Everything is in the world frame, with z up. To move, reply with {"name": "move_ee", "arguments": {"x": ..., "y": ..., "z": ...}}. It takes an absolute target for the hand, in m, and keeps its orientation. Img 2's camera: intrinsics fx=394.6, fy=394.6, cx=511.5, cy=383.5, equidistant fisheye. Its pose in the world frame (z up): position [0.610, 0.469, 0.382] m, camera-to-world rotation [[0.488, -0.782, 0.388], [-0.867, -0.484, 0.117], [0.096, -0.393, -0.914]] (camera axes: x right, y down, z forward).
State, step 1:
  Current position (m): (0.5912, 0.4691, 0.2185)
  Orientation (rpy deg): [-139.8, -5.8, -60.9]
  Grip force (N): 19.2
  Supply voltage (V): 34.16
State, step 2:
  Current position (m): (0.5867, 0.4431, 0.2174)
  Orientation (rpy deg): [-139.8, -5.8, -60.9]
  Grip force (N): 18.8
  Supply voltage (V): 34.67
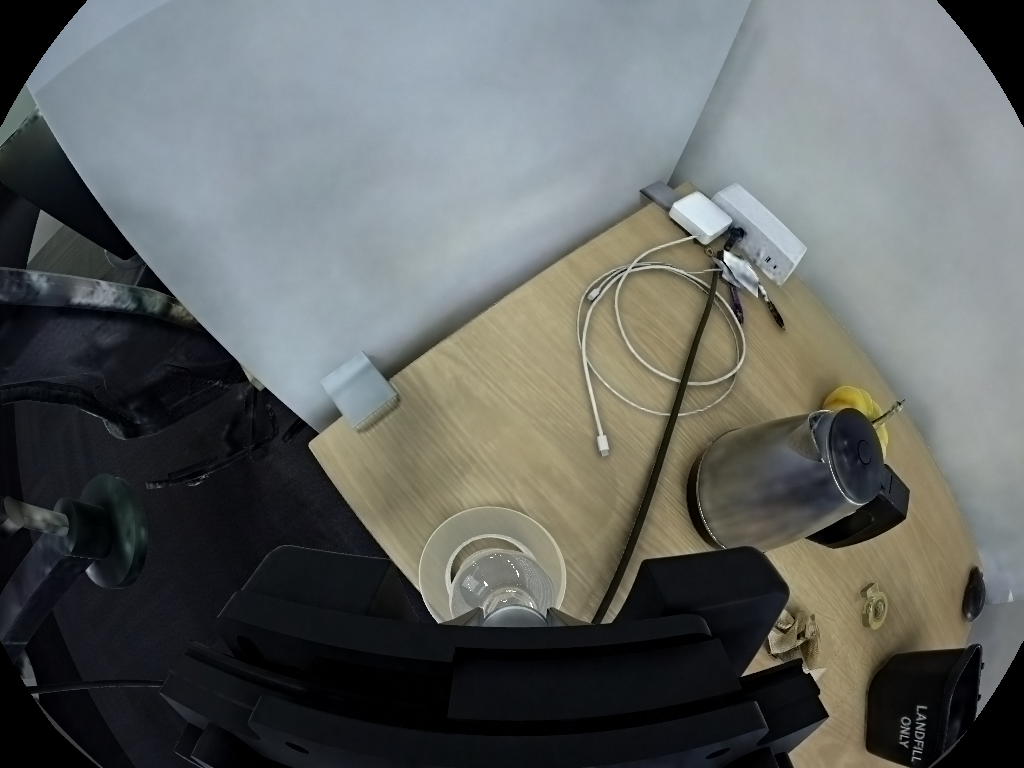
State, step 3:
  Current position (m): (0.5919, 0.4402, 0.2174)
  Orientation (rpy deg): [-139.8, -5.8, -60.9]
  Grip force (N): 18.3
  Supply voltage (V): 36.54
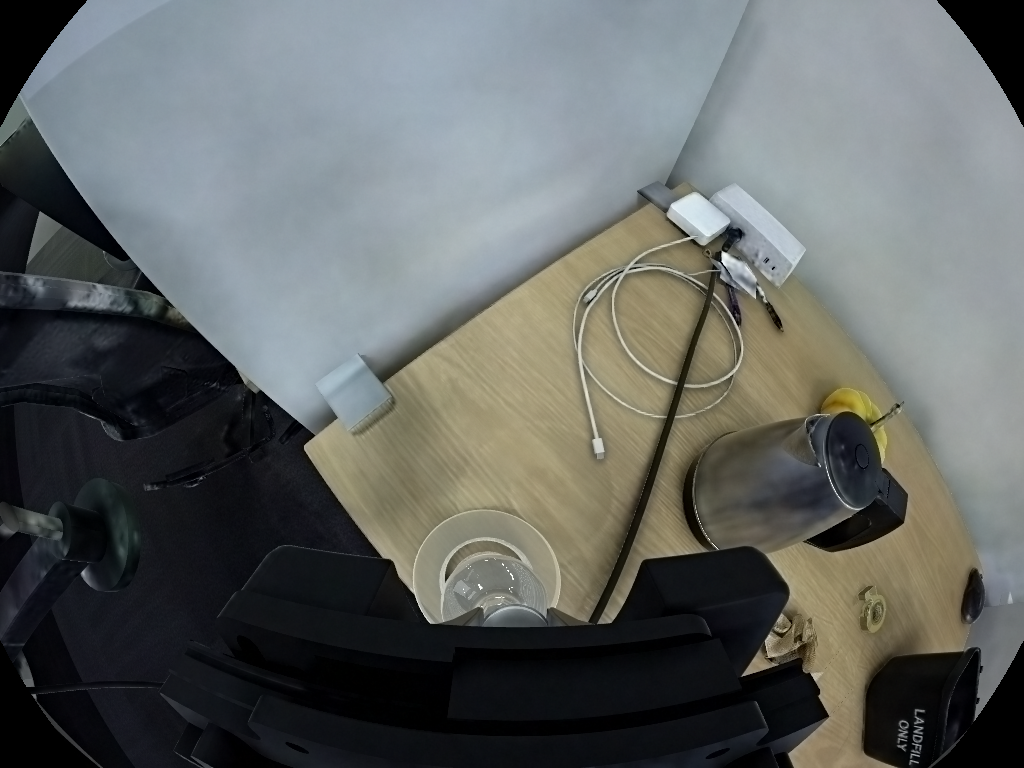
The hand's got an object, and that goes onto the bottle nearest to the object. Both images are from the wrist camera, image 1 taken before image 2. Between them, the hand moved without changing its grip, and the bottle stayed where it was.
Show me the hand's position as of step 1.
(0.5912, 0.4691, 0.2185)

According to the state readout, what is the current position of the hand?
(0.5919, 0.4402, 0.2174)

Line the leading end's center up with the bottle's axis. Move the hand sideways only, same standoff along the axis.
{"name": "move_ee", "arguments": {"x": 0.5906, "y": 0.4430, "z": 0.2174}}
